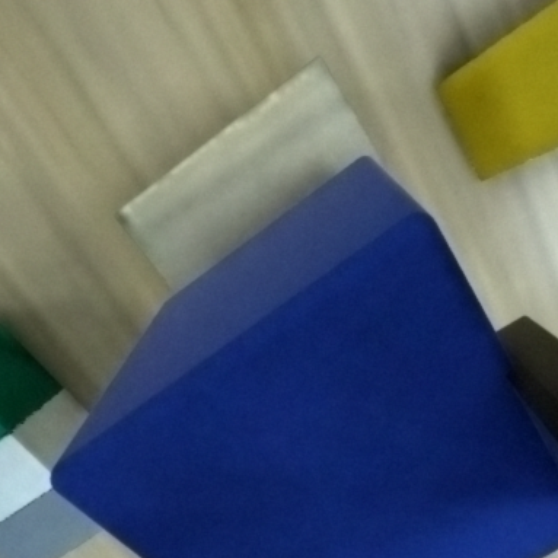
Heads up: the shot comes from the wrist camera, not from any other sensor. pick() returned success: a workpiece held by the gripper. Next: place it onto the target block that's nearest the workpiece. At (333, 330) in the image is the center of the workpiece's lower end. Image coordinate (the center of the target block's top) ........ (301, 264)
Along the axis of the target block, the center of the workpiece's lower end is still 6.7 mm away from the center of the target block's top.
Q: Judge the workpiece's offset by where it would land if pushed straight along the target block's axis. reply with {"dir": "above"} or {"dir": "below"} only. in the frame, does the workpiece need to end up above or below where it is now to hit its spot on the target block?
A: {"dir": "above"}
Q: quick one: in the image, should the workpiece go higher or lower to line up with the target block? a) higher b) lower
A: a
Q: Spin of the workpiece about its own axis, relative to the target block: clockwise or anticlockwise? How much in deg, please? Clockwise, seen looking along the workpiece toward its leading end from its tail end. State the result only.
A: 0°
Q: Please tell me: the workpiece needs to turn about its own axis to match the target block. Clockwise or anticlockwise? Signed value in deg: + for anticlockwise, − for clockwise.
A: 0
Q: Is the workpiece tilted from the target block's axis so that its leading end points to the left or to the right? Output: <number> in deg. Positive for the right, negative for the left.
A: 0
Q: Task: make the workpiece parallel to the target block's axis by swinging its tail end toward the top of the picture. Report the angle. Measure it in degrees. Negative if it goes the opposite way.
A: 8
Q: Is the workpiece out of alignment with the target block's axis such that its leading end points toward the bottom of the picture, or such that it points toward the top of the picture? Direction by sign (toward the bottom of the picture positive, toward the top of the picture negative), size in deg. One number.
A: -8
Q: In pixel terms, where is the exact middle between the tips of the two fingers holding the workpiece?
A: (370, 466)
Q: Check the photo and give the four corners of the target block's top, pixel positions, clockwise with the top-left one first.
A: (99, 203), (321, 51), (472, 316), (284, 435)
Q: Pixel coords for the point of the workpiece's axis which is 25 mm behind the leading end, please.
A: (341, 390)
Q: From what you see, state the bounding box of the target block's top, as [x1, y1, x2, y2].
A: [99, 51, 472, 435]
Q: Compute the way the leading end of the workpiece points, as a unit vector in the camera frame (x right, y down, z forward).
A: [-0.13, -0.43, 0.90]
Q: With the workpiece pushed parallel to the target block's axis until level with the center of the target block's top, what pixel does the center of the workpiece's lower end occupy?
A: (331, 322)
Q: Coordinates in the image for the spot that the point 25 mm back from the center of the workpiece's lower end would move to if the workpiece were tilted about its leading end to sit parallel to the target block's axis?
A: (340, 372)
